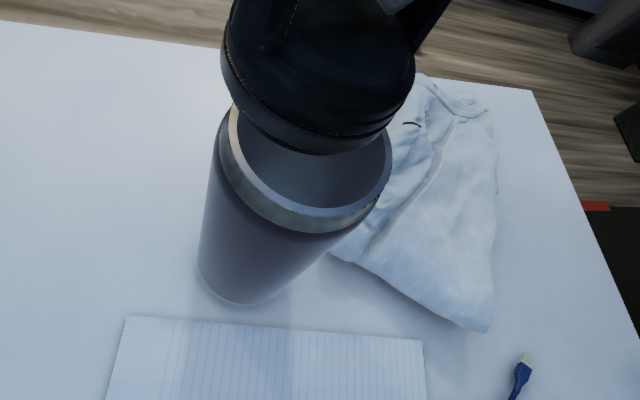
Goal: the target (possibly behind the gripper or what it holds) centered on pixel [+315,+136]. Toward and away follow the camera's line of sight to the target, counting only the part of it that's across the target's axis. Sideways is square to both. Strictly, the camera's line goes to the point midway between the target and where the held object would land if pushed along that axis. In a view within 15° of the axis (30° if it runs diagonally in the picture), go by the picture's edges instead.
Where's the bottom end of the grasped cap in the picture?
(304, 89)
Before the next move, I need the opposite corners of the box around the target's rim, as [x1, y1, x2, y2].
[237, 74, 385, 208]
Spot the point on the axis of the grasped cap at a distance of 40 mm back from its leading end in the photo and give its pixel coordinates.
(342, 16)
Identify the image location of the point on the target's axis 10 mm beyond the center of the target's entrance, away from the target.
(323, 123)
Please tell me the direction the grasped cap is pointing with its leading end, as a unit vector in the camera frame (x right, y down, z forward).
[-0.37, 0.42, 0.83]
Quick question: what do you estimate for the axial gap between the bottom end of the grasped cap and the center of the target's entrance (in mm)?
7 mm
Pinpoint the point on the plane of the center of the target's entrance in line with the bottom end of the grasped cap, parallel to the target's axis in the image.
(300, 99)
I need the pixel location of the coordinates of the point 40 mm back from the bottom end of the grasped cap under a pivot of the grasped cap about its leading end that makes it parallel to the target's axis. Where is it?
(336, 16)
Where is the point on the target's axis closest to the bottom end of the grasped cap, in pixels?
(321, 127)
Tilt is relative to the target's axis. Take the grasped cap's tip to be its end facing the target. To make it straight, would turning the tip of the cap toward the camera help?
No
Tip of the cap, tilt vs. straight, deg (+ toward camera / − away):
3°
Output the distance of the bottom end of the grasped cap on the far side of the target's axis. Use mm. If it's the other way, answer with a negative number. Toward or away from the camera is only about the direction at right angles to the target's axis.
15
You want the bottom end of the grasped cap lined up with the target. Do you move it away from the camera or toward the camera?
toward
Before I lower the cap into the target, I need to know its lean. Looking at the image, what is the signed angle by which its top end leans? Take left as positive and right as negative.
-2°
